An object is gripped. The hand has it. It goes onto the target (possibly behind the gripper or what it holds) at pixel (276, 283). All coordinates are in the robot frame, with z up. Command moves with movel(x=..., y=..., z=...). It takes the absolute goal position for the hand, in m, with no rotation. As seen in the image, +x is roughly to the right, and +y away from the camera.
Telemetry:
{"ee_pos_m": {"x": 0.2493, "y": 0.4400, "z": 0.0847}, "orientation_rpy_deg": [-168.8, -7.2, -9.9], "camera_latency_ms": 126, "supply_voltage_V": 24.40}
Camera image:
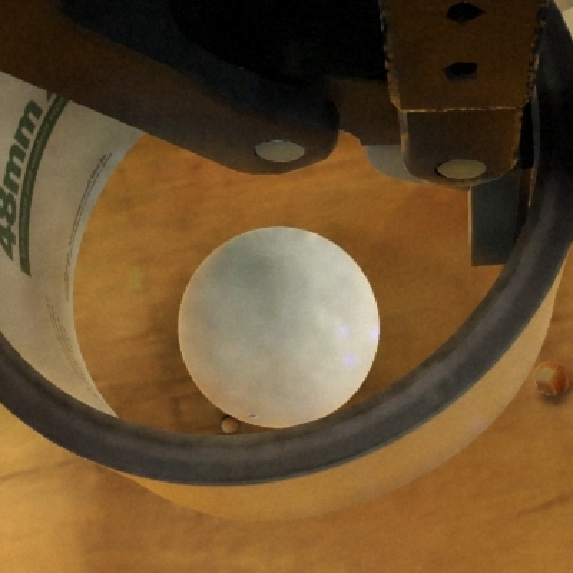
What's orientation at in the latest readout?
[-168.8, -7.2, -9.9]
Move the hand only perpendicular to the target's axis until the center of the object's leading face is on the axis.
movel(x=0.2474, y=0.4407, z=0.0847)
